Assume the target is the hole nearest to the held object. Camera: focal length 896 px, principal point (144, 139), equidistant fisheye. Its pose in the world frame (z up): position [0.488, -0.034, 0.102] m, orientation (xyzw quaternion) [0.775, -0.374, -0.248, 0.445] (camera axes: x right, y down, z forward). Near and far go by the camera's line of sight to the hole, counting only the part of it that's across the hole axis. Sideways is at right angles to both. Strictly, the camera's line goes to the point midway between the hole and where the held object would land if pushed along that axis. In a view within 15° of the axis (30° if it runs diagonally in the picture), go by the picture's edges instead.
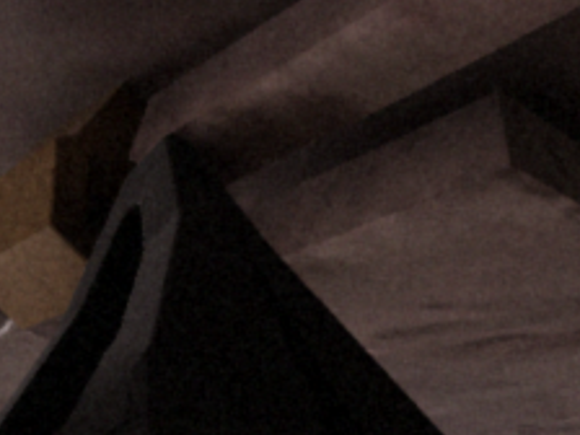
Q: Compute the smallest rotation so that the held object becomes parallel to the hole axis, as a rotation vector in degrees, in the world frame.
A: [0, 0, 0]
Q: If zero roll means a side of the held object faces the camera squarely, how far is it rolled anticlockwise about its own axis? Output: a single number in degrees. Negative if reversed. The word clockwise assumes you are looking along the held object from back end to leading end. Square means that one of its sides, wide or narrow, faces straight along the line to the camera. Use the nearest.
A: 32
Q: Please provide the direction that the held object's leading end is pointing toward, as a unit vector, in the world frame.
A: [-1.00, 0.00, 0.00]
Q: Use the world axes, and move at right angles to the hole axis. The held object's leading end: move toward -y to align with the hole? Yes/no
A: No
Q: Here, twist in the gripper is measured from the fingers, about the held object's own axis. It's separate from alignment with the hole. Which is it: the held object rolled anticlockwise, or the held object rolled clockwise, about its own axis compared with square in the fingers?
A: Clockwise
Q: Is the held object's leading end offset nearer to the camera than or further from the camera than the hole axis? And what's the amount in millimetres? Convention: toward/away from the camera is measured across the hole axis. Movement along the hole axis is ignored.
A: Further, 6 mm
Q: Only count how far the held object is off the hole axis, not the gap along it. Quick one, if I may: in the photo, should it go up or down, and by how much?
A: Down, 4 mm
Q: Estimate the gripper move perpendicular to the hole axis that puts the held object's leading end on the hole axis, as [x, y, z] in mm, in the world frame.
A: [0.0, 1.5, 7.0]
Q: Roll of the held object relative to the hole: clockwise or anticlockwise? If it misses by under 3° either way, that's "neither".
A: Clockwise
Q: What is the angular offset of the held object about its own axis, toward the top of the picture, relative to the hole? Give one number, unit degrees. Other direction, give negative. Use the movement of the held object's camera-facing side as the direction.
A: 18
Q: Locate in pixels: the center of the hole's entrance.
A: (122, 202)
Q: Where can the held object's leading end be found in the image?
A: (170, 150)
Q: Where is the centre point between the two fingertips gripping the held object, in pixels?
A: (157, 157)
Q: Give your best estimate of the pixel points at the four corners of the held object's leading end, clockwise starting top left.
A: (149, 96), (210, 143), (191, 204), (127, 158)
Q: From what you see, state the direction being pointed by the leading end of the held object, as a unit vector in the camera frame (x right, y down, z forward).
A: [-0.60, 0.36, 0.71]
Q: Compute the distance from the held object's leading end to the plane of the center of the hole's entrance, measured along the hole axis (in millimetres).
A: 13 mm
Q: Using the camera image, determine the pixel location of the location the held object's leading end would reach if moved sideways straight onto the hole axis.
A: (163, 180)
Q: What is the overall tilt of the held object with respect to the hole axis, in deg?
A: 0°
